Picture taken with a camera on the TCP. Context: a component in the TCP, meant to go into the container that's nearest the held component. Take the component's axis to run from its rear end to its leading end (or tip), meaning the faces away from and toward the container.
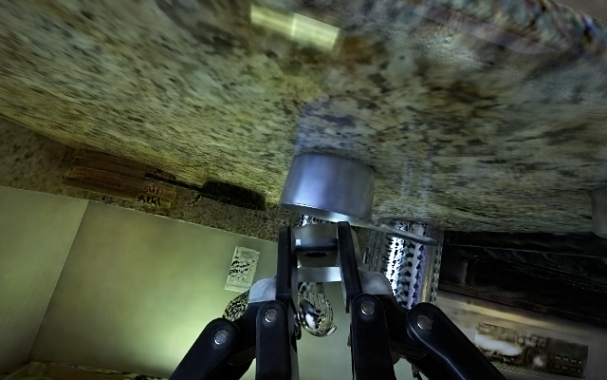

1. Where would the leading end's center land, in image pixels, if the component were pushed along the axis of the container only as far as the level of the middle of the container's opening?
x=323, y=215
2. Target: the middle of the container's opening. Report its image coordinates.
x=323, y=215
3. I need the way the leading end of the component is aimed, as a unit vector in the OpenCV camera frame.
[-0.02, -0.88, 0.48]
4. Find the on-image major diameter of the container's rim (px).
94 px
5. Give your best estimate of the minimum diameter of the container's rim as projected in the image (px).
10 px
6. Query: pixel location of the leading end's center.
x=319, y=235
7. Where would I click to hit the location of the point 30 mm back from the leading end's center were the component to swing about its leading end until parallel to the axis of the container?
x=312, y=269
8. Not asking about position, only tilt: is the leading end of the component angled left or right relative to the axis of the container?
left
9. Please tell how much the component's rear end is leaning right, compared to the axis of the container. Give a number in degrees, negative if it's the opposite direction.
14
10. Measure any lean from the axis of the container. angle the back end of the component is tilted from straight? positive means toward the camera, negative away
+18°
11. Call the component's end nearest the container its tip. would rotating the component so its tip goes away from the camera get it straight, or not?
no
